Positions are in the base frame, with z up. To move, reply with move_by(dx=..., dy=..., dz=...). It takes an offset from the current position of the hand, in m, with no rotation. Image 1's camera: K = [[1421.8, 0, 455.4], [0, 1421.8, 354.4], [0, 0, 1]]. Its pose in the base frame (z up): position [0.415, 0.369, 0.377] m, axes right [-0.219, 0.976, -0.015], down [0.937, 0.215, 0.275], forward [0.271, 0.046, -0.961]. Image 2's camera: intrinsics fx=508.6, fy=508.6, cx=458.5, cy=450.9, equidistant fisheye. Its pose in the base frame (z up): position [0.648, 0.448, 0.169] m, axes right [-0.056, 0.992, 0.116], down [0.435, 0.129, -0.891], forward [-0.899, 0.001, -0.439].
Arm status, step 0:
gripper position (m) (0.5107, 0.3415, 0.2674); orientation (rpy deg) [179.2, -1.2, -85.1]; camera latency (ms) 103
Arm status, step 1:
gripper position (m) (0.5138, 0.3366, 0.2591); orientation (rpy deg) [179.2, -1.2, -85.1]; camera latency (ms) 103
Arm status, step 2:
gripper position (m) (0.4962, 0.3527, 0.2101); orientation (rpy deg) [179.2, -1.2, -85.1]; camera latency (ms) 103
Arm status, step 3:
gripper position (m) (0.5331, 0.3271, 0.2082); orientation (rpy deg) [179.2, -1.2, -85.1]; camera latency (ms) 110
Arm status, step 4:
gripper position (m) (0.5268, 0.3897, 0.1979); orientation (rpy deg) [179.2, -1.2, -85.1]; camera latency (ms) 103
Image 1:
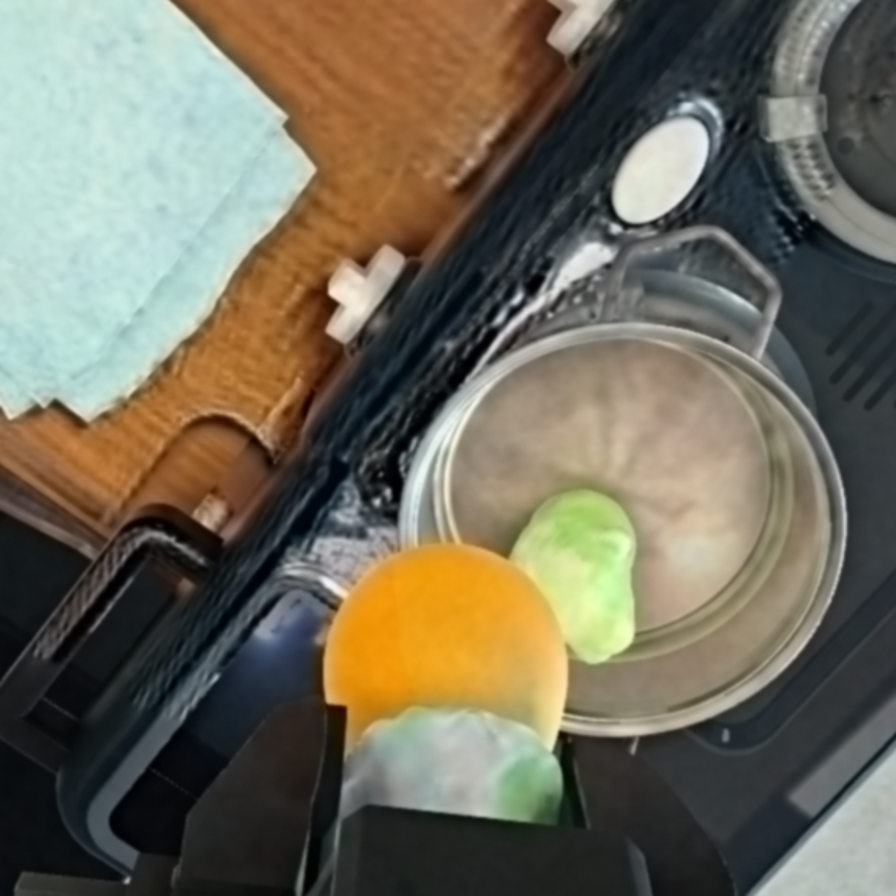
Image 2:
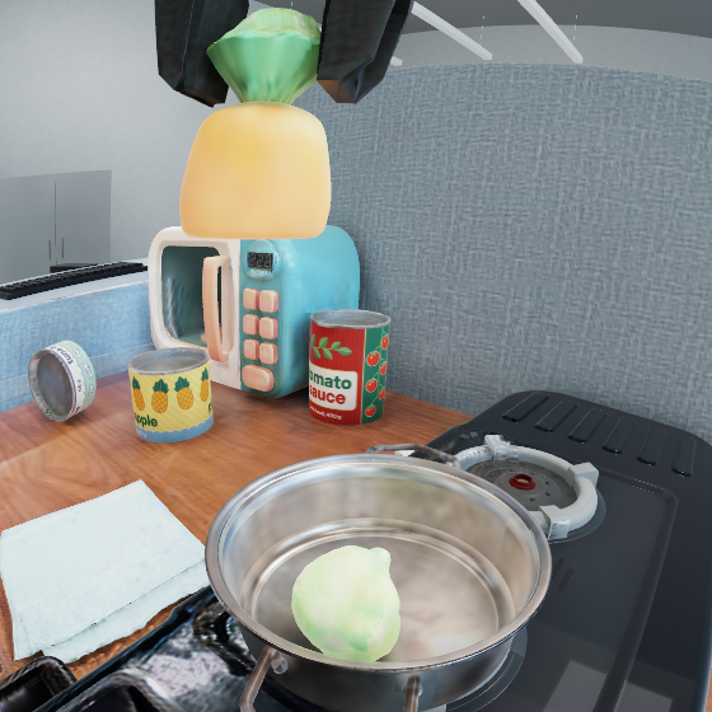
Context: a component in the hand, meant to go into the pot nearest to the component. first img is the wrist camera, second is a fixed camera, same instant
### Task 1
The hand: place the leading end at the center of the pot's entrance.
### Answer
move_by(dx=0.0070, dy=0.0401, dz=-0.0794)
